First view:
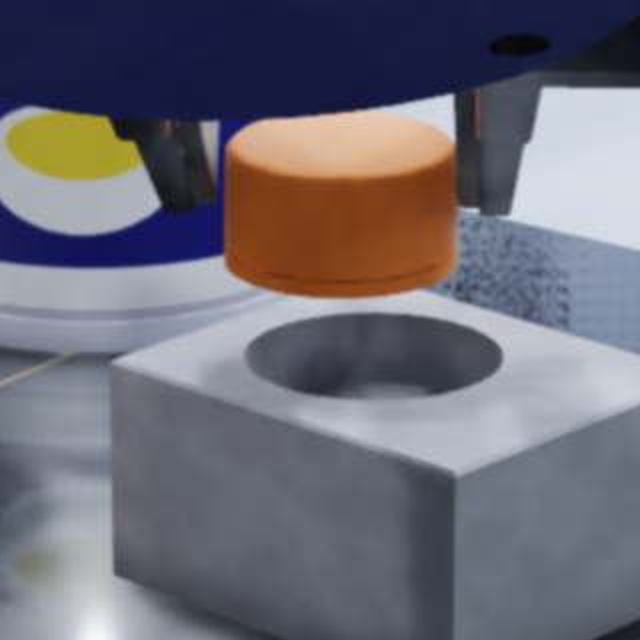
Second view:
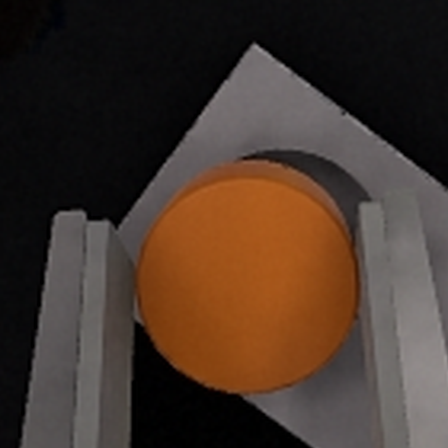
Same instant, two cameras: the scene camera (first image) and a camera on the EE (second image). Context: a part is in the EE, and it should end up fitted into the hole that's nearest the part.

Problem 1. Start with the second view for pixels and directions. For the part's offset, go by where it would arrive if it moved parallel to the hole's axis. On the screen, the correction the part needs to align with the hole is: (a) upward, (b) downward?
(b) downward
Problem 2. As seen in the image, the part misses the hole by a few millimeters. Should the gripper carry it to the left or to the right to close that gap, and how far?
To the right, 4.8 mm
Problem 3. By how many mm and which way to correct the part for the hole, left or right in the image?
4.8 mm right
